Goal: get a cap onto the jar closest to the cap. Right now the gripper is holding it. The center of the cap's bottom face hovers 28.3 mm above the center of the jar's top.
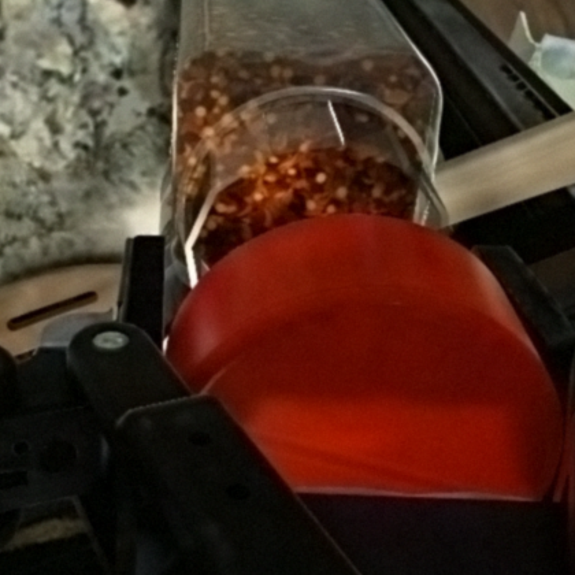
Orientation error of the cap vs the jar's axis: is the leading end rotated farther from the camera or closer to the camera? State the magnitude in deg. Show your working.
Leading end at [337, 367]
20 mm back along its center line: [357, 454]
If it were straight, that would be at [357, 455]
The difference has a component of 0.6 px closer to the camera
At about 5.27 px/mm, that's 0.6 / 5.27 = 0.1 mm
Its tail end leans asin(0.1 / 20) = 0° that way
Answer: 0°
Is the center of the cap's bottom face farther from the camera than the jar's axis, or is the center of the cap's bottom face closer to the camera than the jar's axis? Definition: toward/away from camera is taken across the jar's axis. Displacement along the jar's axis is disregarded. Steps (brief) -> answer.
Leading end at [337, 367], jar at [317, 261]
Gap along the axis ≈ 28.3 mm
Pushed straight on, it lands at [317, 274]
Its miss has a component of 13.1 px farther from the camera
Scale that way ≈ 4.46 px/mm
Offset = 13.1 / 4.46 = 2.9 mm
Answer: farther
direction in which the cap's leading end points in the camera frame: [0.03, -0.47, 0.88]
